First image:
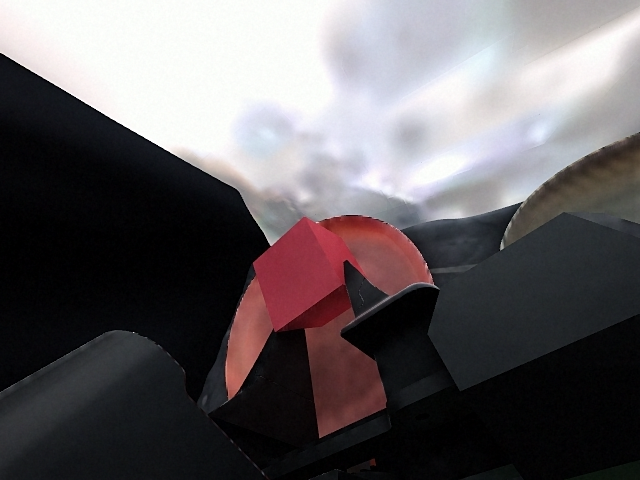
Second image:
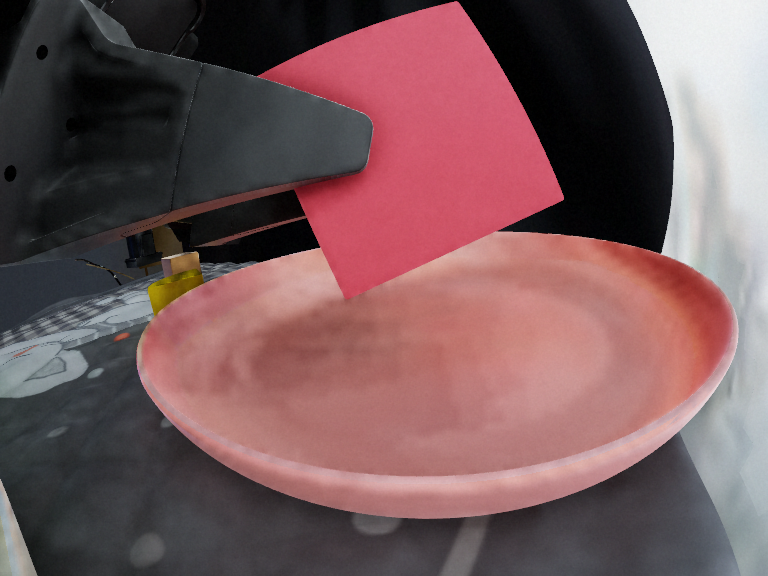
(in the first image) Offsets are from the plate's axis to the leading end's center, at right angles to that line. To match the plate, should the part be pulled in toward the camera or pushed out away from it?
Pushed out
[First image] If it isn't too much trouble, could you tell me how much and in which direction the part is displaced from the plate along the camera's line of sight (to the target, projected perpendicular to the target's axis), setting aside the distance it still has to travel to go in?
19 mm toward the camera
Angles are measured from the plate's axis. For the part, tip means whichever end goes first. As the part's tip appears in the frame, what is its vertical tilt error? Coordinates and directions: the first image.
Tip tilted up
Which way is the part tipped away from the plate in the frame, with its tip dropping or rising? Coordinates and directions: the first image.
rising
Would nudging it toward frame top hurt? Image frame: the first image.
Yes
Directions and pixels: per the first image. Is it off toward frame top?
Yes
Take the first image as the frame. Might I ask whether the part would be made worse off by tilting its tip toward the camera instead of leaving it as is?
No
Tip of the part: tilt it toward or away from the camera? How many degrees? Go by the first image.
Toward, 14°
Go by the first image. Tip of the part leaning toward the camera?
No
